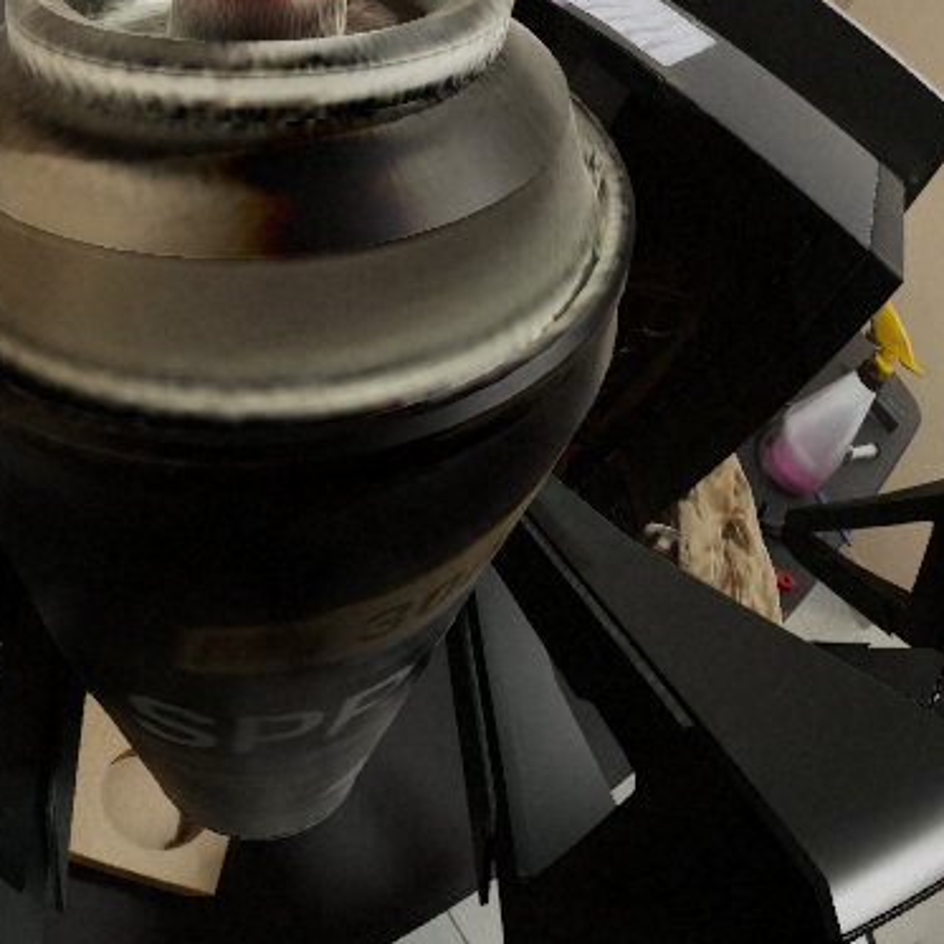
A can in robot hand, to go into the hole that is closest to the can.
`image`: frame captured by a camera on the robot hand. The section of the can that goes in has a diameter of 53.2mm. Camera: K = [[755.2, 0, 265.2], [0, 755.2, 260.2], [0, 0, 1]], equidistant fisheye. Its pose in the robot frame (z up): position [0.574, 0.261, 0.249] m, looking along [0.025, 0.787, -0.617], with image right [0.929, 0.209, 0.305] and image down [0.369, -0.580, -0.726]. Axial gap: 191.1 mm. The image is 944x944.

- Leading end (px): (256, 736)
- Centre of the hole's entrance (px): (158, 796)
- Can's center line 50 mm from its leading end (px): (257, 678)
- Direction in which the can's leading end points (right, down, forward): [-0.01, 0.75, 0.66]
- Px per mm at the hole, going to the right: 2.1
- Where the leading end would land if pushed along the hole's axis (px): (132, 817)
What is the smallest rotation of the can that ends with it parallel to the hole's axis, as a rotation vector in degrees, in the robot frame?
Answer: [-5, 16, 0]
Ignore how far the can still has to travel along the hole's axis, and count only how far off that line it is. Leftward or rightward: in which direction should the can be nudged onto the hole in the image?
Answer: Rightward
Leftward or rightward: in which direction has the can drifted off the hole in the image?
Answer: Leftward
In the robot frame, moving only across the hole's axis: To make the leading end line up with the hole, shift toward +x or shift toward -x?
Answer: +x
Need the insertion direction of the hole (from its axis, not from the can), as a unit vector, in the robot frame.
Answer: [0.00, 0.00, -1.00]
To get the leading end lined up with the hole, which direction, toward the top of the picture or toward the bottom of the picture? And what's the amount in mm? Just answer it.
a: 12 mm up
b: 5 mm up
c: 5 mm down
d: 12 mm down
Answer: a
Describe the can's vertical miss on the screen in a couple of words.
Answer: Too far down
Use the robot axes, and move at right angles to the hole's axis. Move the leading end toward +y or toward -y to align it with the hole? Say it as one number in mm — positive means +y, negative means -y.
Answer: 14
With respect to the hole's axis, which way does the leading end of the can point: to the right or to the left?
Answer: Right
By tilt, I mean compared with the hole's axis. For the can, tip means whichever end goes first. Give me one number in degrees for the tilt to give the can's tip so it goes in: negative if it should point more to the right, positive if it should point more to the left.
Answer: +17°
